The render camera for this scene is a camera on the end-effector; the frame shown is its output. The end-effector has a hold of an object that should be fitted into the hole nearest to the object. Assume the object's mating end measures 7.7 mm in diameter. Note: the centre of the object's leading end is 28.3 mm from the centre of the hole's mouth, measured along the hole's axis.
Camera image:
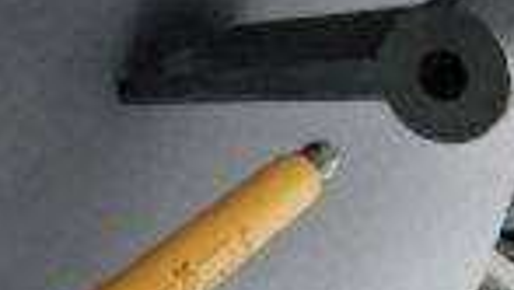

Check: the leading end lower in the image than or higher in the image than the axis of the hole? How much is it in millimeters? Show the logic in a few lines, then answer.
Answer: Leading end at (324, 155), hole at (442, 75)
Gap along the axis ≈ 28.3 mm
Pushed straight in, it lands at (403, 100)
Its miss has a component of 30.0 px toward the bottom of the picture
Scale that way ≈ 5.82 px/mm
Offset = 30.0 / 5.82 = 5.2 mm
Answer: Lower, 5.2 mm
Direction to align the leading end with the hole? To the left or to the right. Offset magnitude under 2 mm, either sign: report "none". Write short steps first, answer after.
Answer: Leading end at (324, 155), hole at (442, 75)
Gap along the axis ≈ 28.3 mm
Pushed straight in, it lands at (403, 100)
Its miss has a component of 38.6 px to the left
Scale that way ≈ 5.72 px/mm
Offset = 38.6 / 5.72 = 6.7 mm
Answer: Right
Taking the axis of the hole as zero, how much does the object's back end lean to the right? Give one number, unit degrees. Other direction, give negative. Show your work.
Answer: Leading end at (324, 155)
30 mm back along its center line: (238, 223)
If it were straight, that would be at (215, 232)
The difference has a component of 23.0 px to the right
At about 7.02 px/mm, that's 23.0 / 7.02 = 3.3 mm
Its back end leans asin(3.3 / 30) = 6° that way, so its leading end points to the left
Answer: 6
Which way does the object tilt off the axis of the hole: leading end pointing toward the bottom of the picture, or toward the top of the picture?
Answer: Down
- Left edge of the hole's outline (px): (417, 72)
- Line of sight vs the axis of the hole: 28 deg
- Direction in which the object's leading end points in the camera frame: [0.36, -0.24, 0.90]
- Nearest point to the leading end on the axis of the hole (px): (367, 129)
